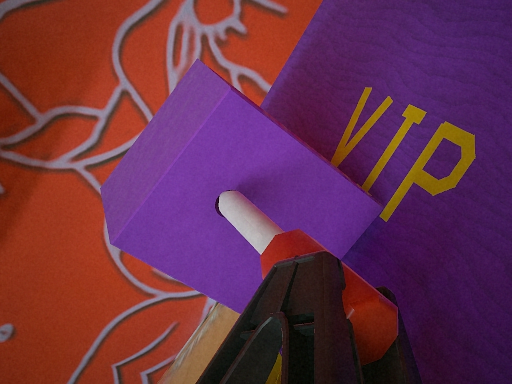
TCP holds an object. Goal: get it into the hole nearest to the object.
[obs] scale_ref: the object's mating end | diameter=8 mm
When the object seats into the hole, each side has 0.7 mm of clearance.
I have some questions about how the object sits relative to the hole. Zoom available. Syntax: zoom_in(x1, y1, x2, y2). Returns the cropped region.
zoom_in(140, 110, 270, 240)
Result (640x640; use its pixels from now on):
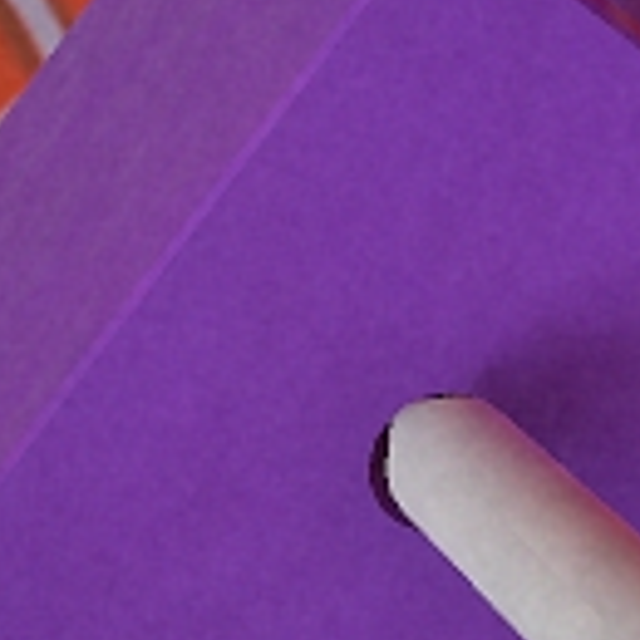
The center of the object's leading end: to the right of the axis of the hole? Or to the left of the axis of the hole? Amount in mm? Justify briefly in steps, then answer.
Leading end at (419, 429), hole at (443, 463)
Gap along the axis ≈ 5.1 mm
Pushed straight in, it lands at (397, 396)
Its miss has a component of 43.7 px to the left
Scale that way ≈ 15.81 px/mm
Offset = 43.7 / 15.81 = 2.8 mm
Final answer: Left, 2.8 mm
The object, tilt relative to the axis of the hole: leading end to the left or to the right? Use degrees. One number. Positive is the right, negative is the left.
-4
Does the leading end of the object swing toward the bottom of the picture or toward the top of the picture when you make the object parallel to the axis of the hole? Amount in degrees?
Up, 4°
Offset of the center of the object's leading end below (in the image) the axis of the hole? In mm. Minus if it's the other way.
-4.9
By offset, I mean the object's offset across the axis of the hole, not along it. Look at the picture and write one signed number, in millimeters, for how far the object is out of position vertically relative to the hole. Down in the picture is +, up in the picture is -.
-4.9 mm
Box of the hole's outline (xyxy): [369, 392, 515, 532]
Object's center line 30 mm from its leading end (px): (613, 617)
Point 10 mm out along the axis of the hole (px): (487, 531)
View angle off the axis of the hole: 29°
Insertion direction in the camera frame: [-0.30, -0.39, 0.87]
